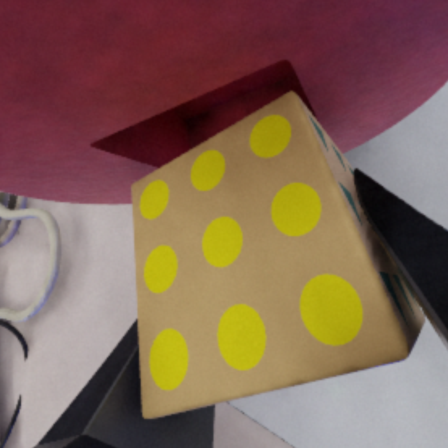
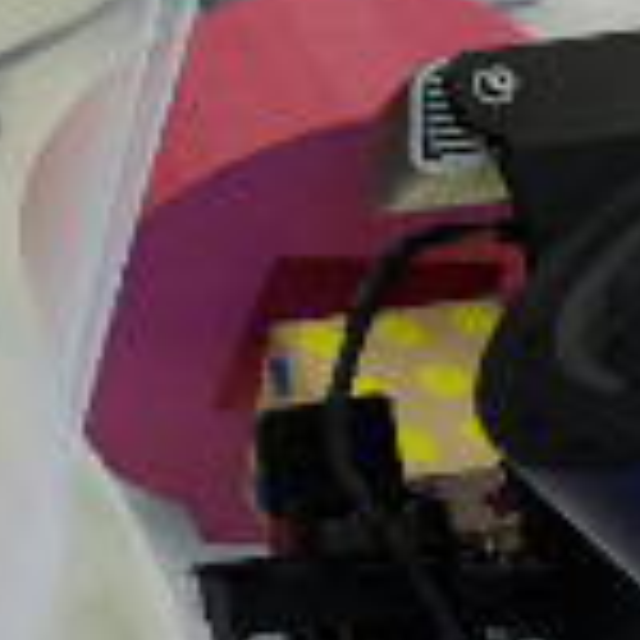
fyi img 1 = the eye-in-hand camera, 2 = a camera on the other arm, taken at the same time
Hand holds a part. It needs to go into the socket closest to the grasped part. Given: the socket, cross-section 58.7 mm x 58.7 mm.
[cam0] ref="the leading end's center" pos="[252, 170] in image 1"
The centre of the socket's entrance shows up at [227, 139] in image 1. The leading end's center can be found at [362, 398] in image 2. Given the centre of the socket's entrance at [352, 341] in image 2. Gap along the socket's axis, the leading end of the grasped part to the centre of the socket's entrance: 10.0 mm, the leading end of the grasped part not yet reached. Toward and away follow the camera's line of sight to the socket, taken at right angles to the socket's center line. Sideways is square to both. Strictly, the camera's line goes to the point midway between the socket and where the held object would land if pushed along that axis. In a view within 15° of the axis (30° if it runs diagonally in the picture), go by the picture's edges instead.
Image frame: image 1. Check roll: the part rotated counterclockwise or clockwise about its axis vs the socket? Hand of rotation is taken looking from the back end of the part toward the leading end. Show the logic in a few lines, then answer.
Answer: Across its leading end, its midline runs from [190, 203] to [327, 132]
Matched to the socket, that would run from [184, 201] to [329, 136]
So it's rolled about 7° counterclockwise
Final answer: counterclockwise

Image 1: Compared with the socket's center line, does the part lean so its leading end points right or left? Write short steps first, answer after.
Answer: Leading end at [252, 170]
50 mm back along its center line: [298, 330]
If it were straight, that would be at [291, 328]
The difference has a component of 5.2 px right
At about 3.54 px/mm, that's 5.2 / 3.54 = 1.5 mm
Its back end leans asin(1.5 / 50) = 2° that way, so its leading end points left
Final answer: left

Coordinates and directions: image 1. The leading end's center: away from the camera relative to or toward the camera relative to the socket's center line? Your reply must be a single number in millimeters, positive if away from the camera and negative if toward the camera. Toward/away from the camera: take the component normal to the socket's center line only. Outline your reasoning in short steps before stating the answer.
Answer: Image 1: leading end at [252, 170], socket at [227, 139]
Image 2: leading end at [362, 398], socket at [352, 341]
Let g be the gap along the axis, d the offset away from image 1's camera, and s the offset to the right in image 1
s ≈ 6.0 mm
In image 1 it looks 12.8 mm out along the axis: 0.92 g + 0.39 d - 0.01 s = 12.8
In image 2 it looks -4.0 mm across the axis (right is positive): -0.8 d + 0.6 s = -4.0
Solving: g = 10.0 mm, d = 9.5 mm
Final answer: 9.5

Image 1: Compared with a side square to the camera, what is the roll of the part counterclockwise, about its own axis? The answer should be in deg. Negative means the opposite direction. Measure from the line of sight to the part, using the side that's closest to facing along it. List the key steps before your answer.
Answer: Across its leading end, its midline runs from [190, 203] to [327, 132]
Square to the camera, that would run from [174, 193] to [330, 148]
So it's rolled about 23° counterclockwise
Final answer: 23

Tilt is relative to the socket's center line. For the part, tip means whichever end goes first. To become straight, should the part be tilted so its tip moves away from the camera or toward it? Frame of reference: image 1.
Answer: It should be tilted so its tip moves toward the camera.
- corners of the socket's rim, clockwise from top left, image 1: [86, 145], [288, 57], [324, 134], [197, 179]
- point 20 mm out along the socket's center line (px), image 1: [240, 196]
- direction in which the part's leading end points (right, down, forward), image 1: [-0.24, -0.82, 0.52]
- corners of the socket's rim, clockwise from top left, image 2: [275, 256], [509, 263], [423, 417], [209, 411]
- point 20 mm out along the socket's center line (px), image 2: [381, 399]
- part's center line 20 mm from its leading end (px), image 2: [403, 449]
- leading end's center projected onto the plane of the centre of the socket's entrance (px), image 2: [348, 369]
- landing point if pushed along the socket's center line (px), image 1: [246, 145]

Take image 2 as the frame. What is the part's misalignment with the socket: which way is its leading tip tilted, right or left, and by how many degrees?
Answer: Left, 10 degrees
